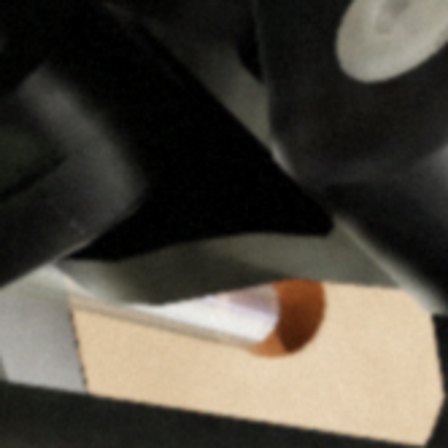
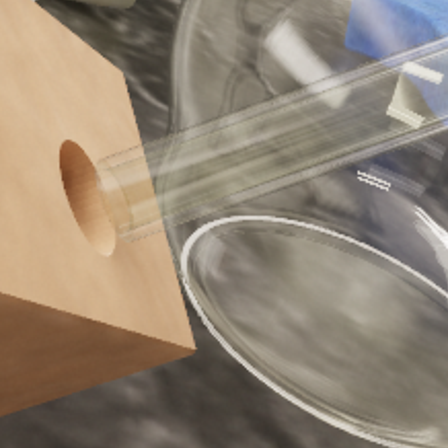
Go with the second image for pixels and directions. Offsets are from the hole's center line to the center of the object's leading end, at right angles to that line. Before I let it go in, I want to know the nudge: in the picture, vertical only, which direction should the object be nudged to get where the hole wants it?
Up

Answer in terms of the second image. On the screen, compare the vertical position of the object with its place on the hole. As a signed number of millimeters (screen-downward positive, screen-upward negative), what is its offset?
+1 mm

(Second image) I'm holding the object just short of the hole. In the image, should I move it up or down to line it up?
up

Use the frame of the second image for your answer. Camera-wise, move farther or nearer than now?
Nearer

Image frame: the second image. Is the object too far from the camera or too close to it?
Too far from the camera, by 3 mm.
